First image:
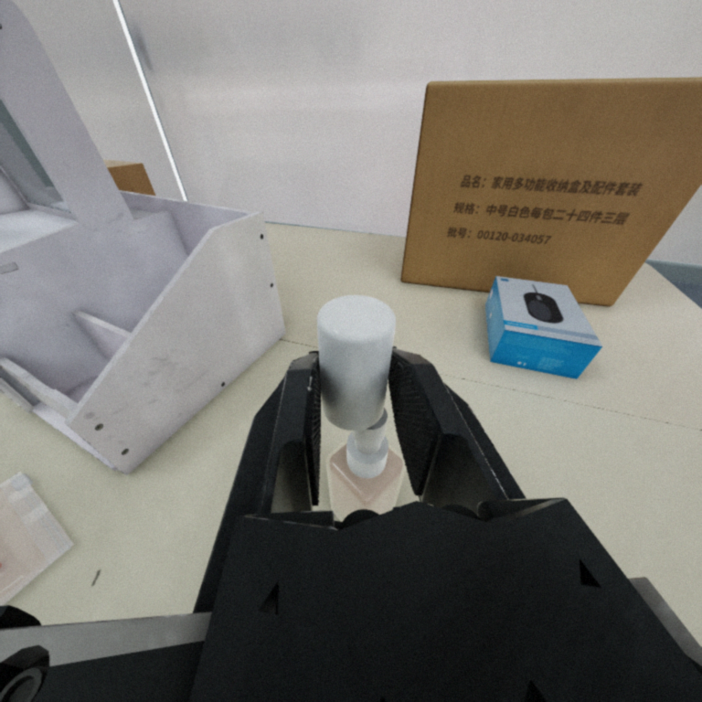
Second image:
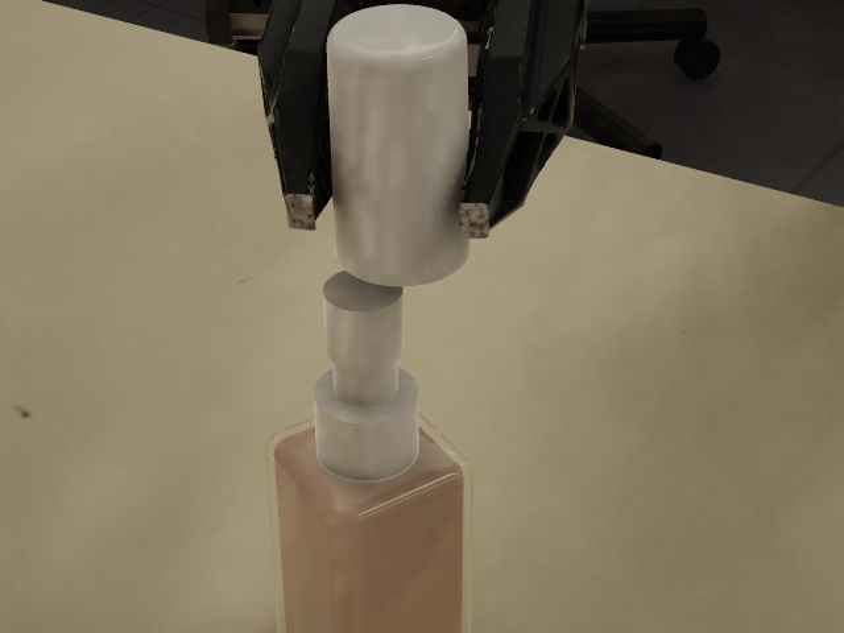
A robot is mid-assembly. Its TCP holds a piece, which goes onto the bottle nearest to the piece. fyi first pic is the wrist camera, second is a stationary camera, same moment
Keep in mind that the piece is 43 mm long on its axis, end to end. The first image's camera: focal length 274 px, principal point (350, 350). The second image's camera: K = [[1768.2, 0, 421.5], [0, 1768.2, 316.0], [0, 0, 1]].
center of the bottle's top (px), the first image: (370, 413)
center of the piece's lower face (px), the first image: (353, 404)
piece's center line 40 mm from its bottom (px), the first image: (356, 319)
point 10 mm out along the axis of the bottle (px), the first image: (371, 397)
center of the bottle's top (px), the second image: (362, 285)
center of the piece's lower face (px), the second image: (403, 250)
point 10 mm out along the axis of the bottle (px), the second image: (361, 237)
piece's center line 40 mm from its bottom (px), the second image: (396, 43)
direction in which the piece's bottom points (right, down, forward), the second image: [0.02, 0.83, 0.56]
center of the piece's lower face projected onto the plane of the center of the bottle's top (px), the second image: (403, 285)
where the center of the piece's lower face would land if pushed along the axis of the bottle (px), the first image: (352, 415)

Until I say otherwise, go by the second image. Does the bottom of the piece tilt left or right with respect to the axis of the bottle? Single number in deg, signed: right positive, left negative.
1

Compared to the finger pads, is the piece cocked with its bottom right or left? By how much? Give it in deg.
left, 1 degree

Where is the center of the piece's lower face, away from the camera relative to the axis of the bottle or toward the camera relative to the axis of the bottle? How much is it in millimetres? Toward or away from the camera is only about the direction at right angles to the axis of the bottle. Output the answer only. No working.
toward, 0.3 mm

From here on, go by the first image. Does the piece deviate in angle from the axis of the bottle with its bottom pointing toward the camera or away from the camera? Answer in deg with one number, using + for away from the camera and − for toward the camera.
0

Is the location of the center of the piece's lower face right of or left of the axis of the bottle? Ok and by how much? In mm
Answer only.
left, 7.1 mm

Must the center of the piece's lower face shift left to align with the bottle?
no
